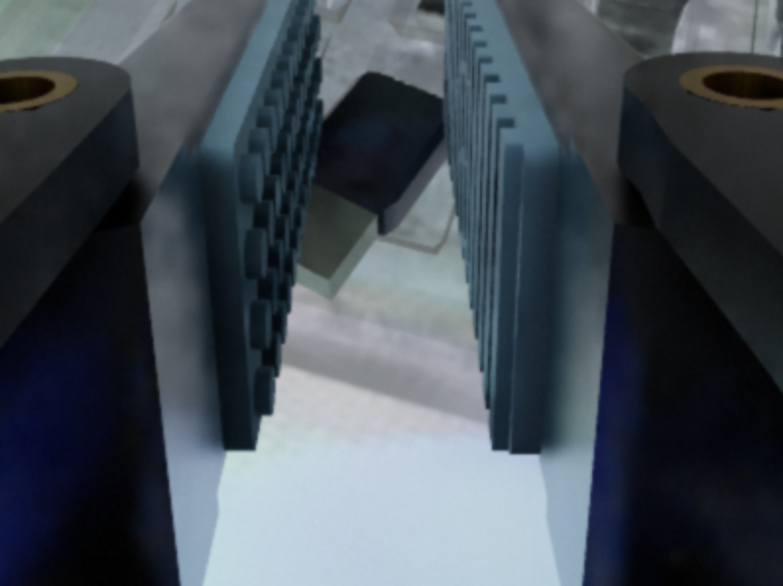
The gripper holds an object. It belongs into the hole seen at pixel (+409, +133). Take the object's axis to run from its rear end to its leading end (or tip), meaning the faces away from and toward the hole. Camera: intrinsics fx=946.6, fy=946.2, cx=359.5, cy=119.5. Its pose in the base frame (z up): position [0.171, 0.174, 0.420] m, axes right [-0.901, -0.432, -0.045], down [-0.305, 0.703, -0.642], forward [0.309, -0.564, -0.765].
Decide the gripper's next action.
Turn the object 14° counterclockwise, as seen from its rear end. Shift the object 0.74 cm right and 1.75 cm to the far side. Then push it straight in.
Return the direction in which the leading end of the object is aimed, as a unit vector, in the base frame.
[0.00, 0.01, -1.00]
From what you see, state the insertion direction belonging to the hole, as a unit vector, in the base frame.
[0.00, 0.00, -1.00]
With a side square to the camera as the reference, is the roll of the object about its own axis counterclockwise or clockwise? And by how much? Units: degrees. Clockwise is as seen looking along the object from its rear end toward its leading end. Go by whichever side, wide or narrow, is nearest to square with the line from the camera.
36° clockwise
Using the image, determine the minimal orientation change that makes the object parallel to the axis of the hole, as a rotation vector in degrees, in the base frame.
[-1, 0, 0]
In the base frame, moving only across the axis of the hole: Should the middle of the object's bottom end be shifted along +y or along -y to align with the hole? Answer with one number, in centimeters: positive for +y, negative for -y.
-1.89
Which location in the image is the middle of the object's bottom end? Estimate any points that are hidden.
(355, 195)
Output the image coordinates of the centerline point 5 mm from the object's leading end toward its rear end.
(353, 170)
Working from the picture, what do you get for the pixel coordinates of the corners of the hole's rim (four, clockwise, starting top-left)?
(380, 37), (503, 62), (443, 249), (302, 213)
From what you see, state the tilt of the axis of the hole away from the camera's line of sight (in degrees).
39
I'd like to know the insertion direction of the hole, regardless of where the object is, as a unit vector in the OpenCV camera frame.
[0.05, 0.64, 0.77]
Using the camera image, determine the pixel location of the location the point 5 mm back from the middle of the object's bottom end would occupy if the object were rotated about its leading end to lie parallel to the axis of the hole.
(353, 171)
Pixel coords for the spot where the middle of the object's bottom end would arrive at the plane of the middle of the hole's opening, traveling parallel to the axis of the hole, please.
(359, 239)
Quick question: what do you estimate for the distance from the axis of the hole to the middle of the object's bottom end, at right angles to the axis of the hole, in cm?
1.90
